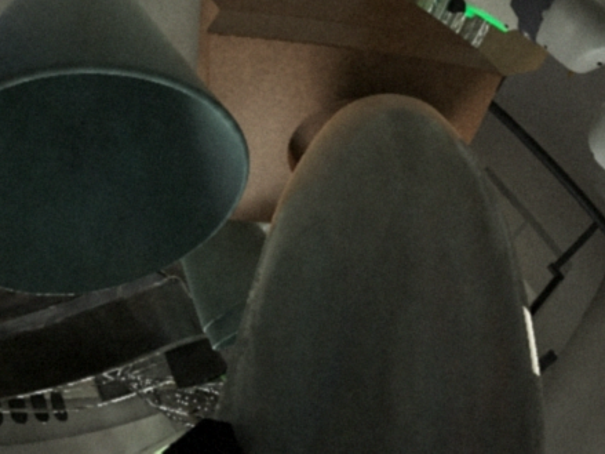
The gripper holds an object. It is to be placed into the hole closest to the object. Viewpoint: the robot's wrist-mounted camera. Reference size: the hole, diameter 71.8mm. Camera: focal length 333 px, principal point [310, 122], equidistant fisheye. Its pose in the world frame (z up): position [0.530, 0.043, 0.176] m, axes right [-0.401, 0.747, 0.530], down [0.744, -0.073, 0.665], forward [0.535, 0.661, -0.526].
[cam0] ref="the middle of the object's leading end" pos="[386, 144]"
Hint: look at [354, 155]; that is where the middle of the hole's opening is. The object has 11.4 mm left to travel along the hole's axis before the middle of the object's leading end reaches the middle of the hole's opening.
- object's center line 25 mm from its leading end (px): [387, 185]
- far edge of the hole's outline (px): [367, 196]
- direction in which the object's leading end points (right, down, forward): [0.14, -0.66, 0.74]
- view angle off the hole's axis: 43.1 degrees
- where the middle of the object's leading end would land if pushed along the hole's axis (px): [381, 129]
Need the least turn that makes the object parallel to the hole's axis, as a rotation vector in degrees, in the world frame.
[-7, -7, -5]
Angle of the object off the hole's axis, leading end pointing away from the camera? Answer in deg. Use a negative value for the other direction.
-1.8
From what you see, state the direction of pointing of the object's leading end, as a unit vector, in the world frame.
[-0.15, 0.64, -0.75]
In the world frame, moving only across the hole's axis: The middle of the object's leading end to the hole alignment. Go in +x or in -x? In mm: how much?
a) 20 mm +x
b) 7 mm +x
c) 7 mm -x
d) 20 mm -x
a
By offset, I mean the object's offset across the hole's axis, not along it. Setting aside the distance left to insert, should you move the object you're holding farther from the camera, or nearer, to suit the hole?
Farther
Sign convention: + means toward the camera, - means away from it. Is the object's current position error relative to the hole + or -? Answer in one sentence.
The error is +.
